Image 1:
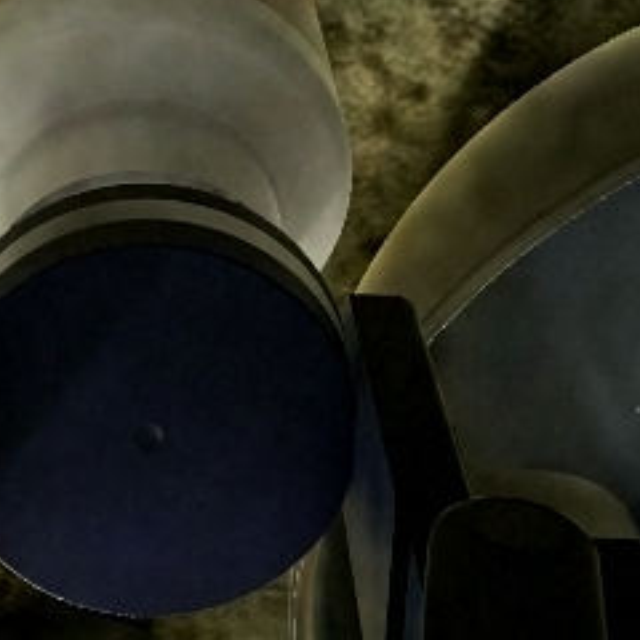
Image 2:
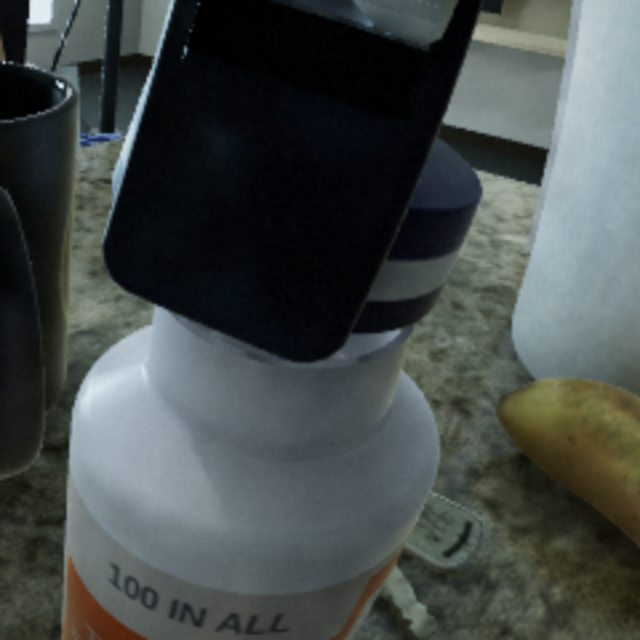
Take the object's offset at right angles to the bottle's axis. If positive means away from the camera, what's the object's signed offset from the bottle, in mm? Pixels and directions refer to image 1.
+2.4 mm

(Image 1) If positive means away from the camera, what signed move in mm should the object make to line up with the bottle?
-2.4 mm

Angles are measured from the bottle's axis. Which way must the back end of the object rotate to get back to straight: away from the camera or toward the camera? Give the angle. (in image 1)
Away from the camera, 12°

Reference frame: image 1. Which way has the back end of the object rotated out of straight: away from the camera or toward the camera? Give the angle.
Toward the camera, 12°

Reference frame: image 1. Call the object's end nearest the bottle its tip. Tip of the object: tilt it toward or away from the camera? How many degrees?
Toward, 12°
